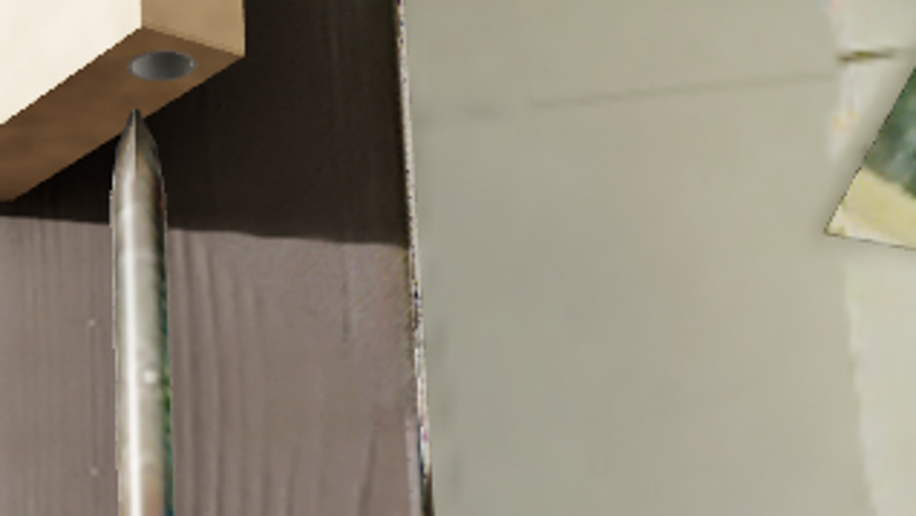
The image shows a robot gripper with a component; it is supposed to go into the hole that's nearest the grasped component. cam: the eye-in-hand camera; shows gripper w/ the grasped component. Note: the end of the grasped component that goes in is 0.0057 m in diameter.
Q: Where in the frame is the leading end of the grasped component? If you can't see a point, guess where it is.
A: x=135, y=110
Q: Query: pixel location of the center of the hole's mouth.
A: x=161, y=66
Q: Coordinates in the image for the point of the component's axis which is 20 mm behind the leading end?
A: x=140, y=282
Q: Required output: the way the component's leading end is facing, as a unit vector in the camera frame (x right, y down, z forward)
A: [-0.03, -0.95, 0.30]
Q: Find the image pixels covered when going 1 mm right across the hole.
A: 9.1
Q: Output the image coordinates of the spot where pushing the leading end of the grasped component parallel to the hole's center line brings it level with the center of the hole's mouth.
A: x=133, y=60
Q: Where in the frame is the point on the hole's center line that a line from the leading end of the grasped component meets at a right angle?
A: x=163, y=115
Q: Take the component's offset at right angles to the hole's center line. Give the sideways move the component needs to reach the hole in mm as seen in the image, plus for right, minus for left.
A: +3.0 mm
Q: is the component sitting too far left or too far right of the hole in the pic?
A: too far left
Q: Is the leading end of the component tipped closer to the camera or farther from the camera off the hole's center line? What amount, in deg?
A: 4 degrees farther
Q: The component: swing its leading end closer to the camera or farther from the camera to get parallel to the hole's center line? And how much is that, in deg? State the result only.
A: 4 degrees closer
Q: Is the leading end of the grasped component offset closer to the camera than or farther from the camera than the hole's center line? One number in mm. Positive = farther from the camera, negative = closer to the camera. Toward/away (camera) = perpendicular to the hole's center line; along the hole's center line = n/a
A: -1.7
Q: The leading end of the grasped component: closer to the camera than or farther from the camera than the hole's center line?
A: Closer
